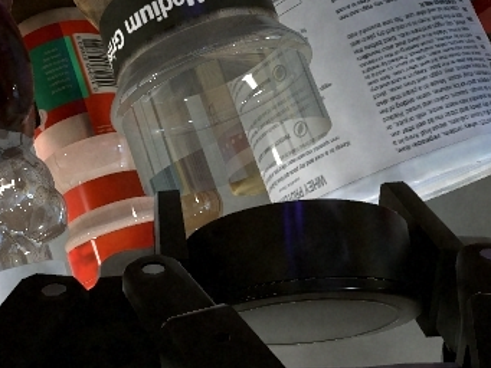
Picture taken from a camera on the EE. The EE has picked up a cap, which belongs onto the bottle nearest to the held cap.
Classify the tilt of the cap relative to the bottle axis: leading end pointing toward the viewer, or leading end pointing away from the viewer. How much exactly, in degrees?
away, 16 deg
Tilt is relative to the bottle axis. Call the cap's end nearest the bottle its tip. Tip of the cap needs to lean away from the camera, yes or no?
No
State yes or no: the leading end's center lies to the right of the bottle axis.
yes
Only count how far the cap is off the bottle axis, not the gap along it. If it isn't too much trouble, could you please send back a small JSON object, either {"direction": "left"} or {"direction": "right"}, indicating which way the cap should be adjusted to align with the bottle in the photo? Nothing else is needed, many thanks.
{"direction": "left"}
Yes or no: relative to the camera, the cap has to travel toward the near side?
Yes
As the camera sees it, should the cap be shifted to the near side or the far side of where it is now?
the near side
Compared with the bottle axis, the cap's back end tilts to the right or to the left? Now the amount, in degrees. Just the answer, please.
left, 13 deg
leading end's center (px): [292, 243]
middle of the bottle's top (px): [213, 97]
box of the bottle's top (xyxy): [112, 41, 313, 141]
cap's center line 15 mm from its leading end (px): [300, 305]
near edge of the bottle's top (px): [197, 60]
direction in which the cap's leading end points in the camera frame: [-0.04, -0.90, 0.43]
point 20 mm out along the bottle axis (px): [241, 171]
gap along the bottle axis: 40.1 mm
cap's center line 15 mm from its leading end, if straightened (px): [315, 304]
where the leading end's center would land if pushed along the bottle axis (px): [234, 92]
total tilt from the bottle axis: 20 deg
